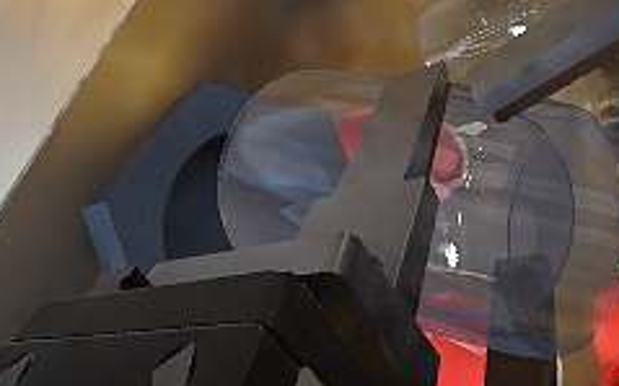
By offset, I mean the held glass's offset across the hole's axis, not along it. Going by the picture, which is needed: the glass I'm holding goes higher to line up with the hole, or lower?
lower

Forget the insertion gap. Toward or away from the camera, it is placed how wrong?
Too far away from the camera

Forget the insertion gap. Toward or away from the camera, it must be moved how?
Toward the camera

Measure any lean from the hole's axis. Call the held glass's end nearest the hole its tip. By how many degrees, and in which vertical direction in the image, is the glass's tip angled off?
12.9° up

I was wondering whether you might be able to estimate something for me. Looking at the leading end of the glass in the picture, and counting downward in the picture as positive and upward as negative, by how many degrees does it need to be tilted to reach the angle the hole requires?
+12.9°

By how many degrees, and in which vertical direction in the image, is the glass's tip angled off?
12.9° up

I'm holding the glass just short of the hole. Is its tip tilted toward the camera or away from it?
Toward the camera.
